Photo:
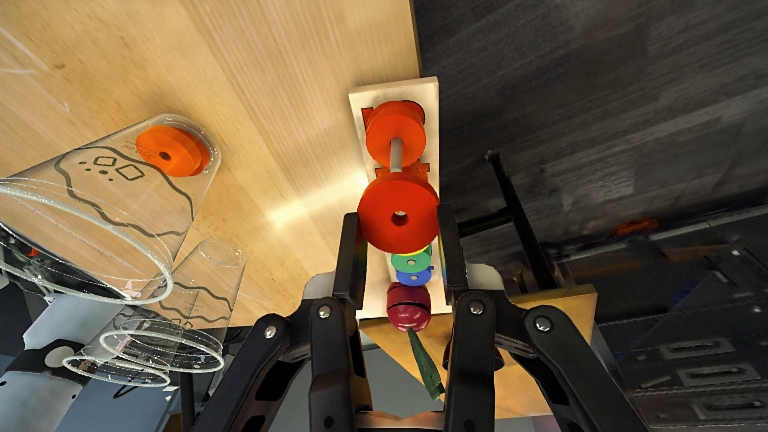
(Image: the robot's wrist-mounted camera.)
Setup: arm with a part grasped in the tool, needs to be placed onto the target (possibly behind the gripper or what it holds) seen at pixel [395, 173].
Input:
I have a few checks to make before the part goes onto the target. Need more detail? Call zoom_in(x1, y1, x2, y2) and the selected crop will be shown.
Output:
zoom_in(330, 130, 480, 280)
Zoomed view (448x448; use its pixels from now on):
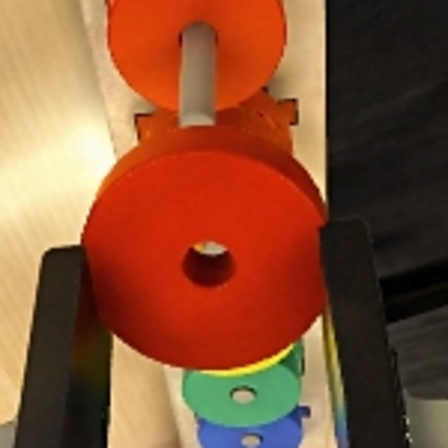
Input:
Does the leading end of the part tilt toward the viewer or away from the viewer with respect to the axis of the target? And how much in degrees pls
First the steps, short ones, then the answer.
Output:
Leading end at (208, 236)
10 mm back along its center line: (205, 269)
If it were straight, that would be at (207, 283)
The difference has a component of 12.6 px toward the viewer
At about 4.79 px/mm, that's 12.6 / 4.79 = 2.6 mm
Its tail end leans asin(2.6 / 10) = 15° that way, so its leading end points away from the viewer
Answer: 15° away
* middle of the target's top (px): (196, 129)
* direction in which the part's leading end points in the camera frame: [0.09, -0.49, 0.87]
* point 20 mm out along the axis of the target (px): (195, 203)
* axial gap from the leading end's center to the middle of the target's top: 27.8 mm
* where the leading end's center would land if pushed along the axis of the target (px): (208, 129)
